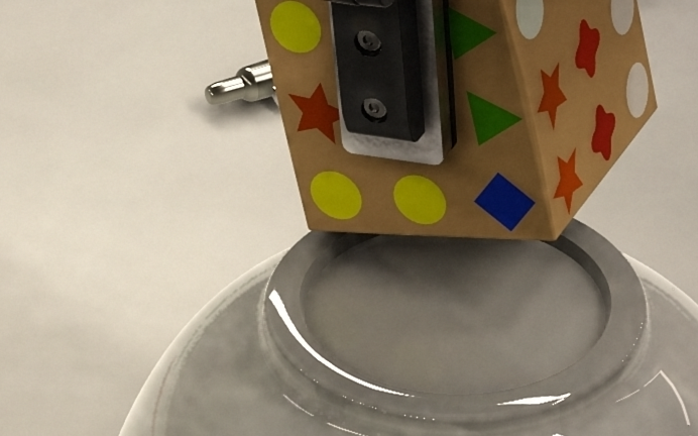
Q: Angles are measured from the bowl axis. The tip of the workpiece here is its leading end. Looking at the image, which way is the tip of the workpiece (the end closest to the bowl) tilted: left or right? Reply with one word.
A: right

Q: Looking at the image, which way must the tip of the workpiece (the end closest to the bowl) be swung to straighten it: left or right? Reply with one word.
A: left

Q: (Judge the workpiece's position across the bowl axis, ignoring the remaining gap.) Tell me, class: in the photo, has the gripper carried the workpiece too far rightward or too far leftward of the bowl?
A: It has carried it too far rightward.

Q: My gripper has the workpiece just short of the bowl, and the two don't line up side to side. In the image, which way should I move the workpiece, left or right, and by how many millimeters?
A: Left, 5.7 mm

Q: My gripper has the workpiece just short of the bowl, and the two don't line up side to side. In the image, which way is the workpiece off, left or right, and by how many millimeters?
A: Right, 5.7 mm

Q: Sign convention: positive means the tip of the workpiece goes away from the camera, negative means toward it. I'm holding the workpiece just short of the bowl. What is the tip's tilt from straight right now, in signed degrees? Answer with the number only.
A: -7.2

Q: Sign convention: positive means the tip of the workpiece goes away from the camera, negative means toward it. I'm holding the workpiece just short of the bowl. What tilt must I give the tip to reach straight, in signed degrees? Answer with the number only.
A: 7.2

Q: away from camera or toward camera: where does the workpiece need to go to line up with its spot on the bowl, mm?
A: toward camera, 32.3 mm

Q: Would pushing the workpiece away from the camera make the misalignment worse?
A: Yes

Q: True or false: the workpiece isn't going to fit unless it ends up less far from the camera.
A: True
